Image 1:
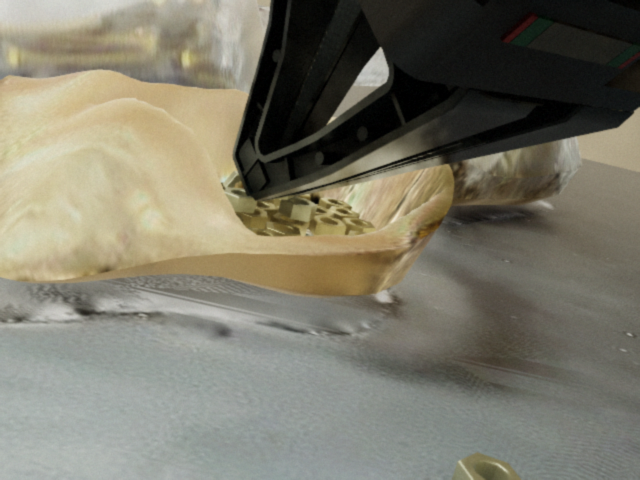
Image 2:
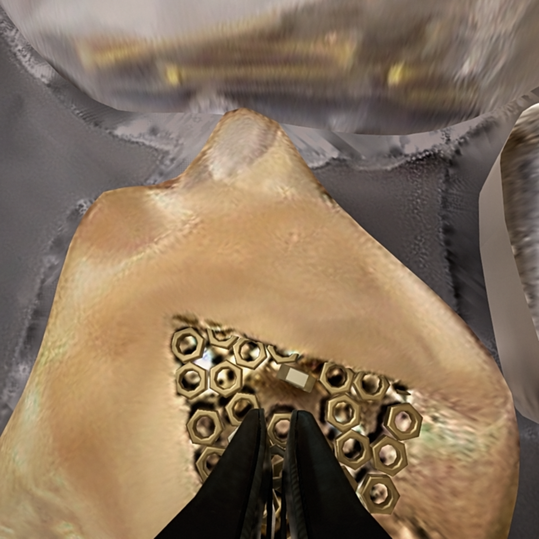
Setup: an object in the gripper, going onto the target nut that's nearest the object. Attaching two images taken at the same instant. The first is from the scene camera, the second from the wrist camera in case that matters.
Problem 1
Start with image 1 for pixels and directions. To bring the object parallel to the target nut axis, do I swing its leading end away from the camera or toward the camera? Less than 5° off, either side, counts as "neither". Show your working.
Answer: If it were straight, the object would be seen about 76° from end-on
It's seen about 78° from end-on
Its rear end leans 78 - 76 = 2° away from the camera, so its leading end points toward the camera
=> neither
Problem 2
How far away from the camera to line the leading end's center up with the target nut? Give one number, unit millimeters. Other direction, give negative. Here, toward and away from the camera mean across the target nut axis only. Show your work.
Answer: Image 1: leading end at (275, 195), target nut at (283, 227)
Image 2: leading end at (275, 465), target nut at (259, 504)
Let g be the gap along the axis, d the offset away from image 1's camera, and s the offset to the right in image 1
s ≈ -3.6 mm
In image 1 it looks 7.0 mm out along the axis: 0.96 g + 0.28 d = 7.0
In image 2 it looks -8.0 mm out along the axis: 0.22 g - 0.76 d + 0.61 s = -8.0
Solving: g = 4.7 mm, d = 9.0 mm
=> -9.0
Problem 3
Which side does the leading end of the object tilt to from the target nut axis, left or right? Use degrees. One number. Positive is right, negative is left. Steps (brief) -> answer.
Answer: Leading end at (275, 195)
10 mm back along its center line: (282, 154)
If it were straight, that would be at (284, 154)
The difference has a component of 2.5 px left
At about 4.28 px/mm, that's 2.5 / 4.28 = 0.6 mm
Its rear end leans asin(0.6 / 10) = 3° that way, so its leading end points right
=> 3
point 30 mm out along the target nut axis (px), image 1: (314, 98)
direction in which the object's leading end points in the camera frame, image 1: [-0.18, 0.95, 0.26]
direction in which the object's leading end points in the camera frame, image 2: [0.02, 0.32, 0.95]
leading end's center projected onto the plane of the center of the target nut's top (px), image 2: (275, 462)
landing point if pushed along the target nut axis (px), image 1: (271, 213)
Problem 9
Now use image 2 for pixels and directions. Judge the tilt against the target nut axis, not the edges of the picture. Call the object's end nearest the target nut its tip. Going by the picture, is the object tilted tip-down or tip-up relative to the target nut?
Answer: tip-down
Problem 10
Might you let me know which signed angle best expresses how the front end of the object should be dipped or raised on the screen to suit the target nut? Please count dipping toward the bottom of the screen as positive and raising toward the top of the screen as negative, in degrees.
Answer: -4°
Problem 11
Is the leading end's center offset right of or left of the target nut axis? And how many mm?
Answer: right, 3.5 mm
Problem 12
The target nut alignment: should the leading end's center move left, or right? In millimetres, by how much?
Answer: left, 3.5 mm
